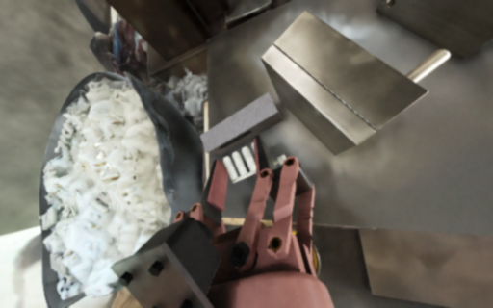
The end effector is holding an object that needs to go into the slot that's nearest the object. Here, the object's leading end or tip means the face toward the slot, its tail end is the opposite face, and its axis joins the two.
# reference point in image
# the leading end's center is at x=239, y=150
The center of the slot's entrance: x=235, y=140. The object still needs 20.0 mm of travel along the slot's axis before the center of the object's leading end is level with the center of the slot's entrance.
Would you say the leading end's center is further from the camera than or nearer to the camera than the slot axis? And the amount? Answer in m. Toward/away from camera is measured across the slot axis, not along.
Unclear from this view: probably between 0.027 m nearer and 0.010 m nearer. A closer look or another angle would help.

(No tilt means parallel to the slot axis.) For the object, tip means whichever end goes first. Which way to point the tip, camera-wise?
Away from the camera.
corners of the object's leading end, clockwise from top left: x=221, y=158, x=256, y=140, x=257, y=141, x=224, y=158
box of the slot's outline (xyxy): [219, 130, 251, 148]
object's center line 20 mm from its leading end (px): x=246, y=166
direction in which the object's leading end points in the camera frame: [-0.40, -0.91, 0.15]
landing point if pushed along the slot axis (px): x=233, y=134
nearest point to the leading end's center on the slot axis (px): x=240, y=153
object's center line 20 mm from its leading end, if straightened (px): x=246, y=166
